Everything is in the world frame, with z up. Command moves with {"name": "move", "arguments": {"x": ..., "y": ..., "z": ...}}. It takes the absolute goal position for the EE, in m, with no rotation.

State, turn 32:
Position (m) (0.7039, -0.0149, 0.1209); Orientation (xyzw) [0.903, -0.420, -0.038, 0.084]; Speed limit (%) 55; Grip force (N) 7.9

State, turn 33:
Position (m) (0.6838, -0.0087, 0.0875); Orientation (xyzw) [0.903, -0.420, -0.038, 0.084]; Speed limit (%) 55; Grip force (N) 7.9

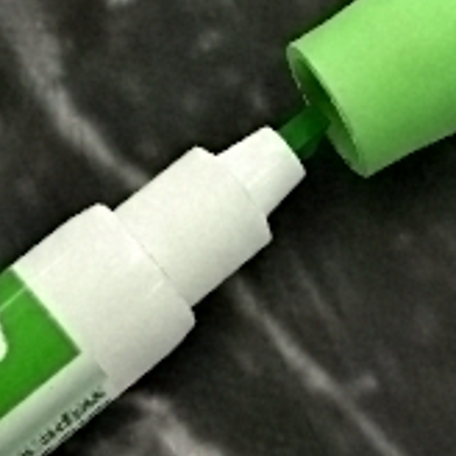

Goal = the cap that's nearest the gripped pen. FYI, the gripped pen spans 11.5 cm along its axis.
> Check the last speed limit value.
55%
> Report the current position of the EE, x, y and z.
(0.6838, -0.0087, 0.0875)
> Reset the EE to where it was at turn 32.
{"name": "move", "arguments": {"x": 0.7039, "y": -0.0149, "z": 0.1209}}
